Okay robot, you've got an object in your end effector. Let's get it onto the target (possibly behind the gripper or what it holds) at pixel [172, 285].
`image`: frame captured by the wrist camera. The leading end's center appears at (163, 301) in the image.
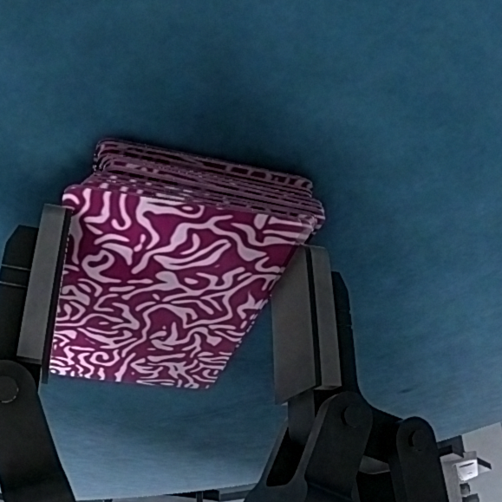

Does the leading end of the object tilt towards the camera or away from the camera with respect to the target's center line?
Away
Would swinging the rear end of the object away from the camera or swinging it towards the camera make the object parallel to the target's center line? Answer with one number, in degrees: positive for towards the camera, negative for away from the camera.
-6
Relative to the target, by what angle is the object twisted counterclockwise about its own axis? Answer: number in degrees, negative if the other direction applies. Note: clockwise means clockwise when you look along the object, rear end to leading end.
1
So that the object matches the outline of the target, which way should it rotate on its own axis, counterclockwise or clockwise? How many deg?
Clockwise, 1 degree
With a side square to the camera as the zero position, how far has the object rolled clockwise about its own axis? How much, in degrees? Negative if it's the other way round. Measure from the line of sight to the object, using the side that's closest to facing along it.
15
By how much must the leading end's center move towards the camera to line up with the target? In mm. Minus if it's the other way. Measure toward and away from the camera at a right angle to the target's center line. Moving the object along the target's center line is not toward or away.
-1.2
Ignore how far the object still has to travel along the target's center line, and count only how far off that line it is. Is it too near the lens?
Yes
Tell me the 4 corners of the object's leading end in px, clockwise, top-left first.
(85, 167), (321, 212), (211, 380), (50, 360)
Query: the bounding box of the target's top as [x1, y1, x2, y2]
[60, 166, 331, 355]
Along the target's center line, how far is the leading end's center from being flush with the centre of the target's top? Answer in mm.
6.3 mm
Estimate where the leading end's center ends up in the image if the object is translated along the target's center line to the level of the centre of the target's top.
(164, 283)
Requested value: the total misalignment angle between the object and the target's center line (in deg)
7 degrees
